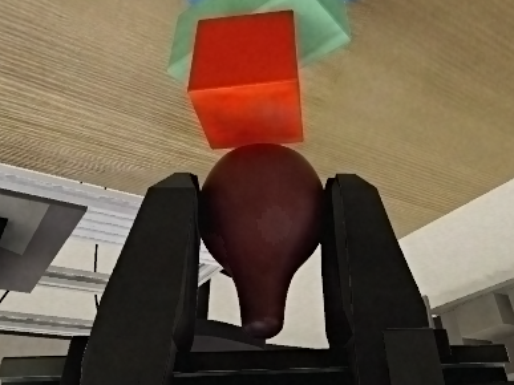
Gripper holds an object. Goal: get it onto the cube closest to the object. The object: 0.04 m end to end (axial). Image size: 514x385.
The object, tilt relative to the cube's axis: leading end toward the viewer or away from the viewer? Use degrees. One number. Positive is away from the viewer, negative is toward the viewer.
12
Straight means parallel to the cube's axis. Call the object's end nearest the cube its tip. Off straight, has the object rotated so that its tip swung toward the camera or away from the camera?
Away from the camera
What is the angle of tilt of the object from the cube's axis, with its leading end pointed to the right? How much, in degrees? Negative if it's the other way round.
0
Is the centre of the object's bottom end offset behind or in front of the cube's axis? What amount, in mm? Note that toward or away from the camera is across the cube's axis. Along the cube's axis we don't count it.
behind, 6.7 mm
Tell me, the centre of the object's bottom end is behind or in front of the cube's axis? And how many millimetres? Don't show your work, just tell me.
behind, 6.7 mm
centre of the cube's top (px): (251, 119)
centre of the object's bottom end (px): (262, 180)
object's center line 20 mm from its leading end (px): (262, 246)
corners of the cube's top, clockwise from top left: (185, 91), (297, 80), (307, 142), (211, 152)
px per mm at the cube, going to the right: 3.6
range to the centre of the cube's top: 12.9 cm
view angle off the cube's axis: 53°
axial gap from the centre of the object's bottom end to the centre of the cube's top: 15.4 mm
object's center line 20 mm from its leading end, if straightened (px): (262, 255)
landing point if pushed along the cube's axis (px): (263, 133)
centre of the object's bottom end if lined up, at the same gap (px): (249, 167)
